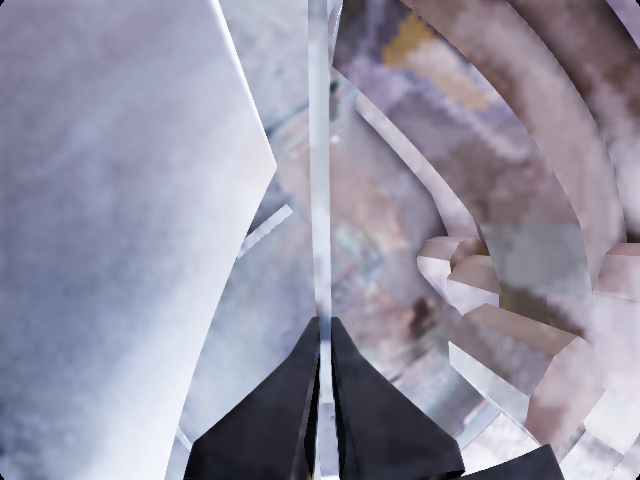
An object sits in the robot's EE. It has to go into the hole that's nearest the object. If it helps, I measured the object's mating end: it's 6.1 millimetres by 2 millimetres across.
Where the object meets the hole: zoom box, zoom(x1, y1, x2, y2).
zoom(290, 350, 390, 450)
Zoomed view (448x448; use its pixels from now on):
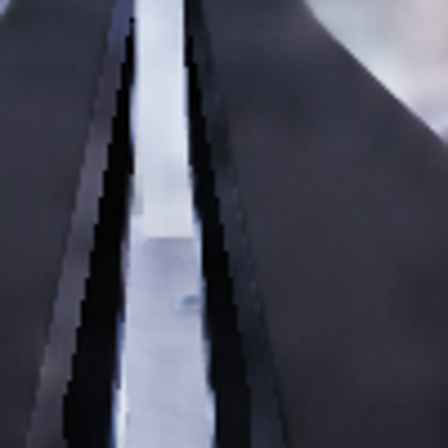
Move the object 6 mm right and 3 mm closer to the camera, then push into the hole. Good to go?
No. Swing the object's rear end 3° closer to the camera, pivoting on its leading end. Twist it 5° counterclockwise, as seen from its rear end. Then make that move, and guide it straight in.
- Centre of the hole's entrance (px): [219, 280]
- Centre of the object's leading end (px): [170, 230]
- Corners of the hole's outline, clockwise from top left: [169, 259], [262, 250], [270, 300], [175, 310]
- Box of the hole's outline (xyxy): [169, 250, 270, 310]
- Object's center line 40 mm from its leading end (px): [166, 15]
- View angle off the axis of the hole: 28°
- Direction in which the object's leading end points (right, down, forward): [0.03, 0.92, 0.39]
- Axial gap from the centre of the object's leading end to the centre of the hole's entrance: 8 mm
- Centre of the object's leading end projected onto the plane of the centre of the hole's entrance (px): [170, 261]
